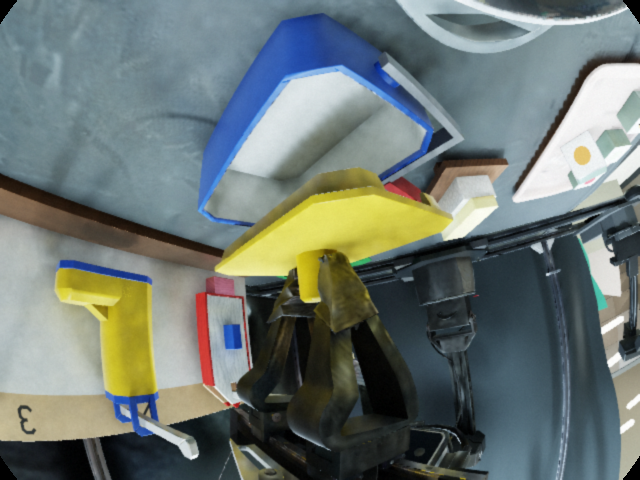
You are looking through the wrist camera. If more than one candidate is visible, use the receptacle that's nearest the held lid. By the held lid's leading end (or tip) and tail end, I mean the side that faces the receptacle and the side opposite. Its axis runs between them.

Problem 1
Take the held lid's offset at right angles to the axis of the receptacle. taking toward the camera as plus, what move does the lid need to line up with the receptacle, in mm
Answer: +15.8 mm
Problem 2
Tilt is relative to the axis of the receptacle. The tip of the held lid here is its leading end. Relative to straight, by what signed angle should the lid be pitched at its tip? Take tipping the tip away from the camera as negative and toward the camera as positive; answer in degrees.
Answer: -3°
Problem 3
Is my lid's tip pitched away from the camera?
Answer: No.
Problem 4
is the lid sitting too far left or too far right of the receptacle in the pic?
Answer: too far right
